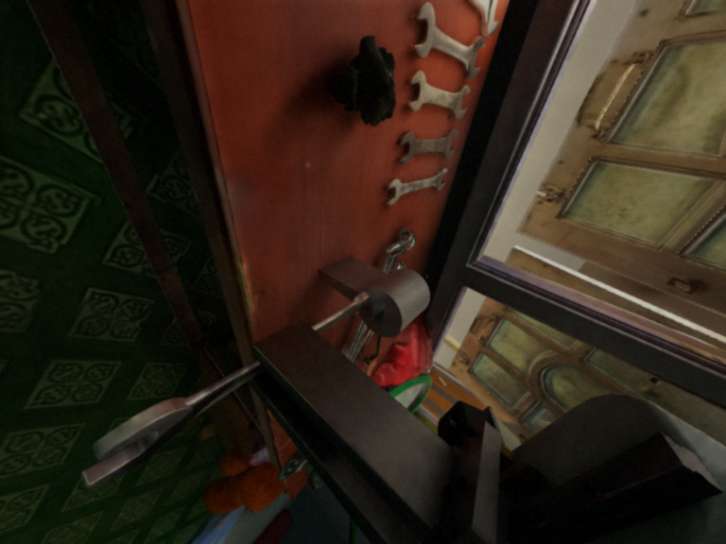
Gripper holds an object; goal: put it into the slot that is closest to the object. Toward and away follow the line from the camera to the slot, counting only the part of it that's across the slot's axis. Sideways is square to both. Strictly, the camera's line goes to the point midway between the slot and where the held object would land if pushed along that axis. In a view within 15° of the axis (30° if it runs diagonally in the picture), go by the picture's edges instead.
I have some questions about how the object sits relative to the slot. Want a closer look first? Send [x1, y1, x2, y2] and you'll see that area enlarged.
[270, 240, 410, 380]
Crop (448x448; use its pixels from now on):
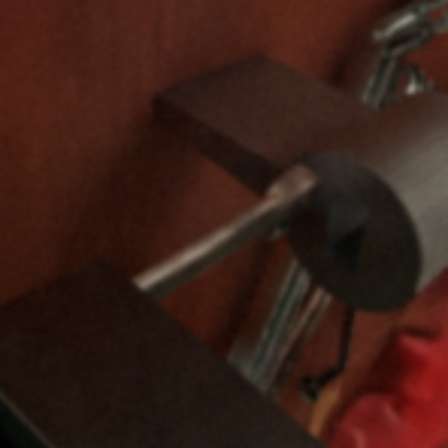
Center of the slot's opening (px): [344, 233]
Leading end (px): [305, 190]
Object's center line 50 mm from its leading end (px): [179, 269]
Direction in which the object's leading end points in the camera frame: [0.51, -0.21, 0.83]
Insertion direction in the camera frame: [0.65, -0.32, 0.69]
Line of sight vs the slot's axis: 48.4°
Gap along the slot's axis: 2 mm
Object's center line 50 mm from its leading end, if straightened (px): [150, 286]
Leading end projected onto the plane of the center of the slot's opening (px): [310, 187]

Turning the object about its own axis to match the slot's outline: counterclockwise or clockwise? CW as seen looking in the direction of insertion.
Counterclockwise

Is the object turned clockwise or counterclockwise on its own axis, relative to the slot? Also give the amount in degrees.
Clockwise, 15.8°

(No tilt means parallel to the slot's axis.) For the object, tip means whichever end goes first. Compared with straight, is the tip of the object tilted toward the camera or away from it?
The tip is tilted 13.0° away from the camera.

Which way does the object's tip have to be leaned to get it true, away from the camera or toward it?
Toward

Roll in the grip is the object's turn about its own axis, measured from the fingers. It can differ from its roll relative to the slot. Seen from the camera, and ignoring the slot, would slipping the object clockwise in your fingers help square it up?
No

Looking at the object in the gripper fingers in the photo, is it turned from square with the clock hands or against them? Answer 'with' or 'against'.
with
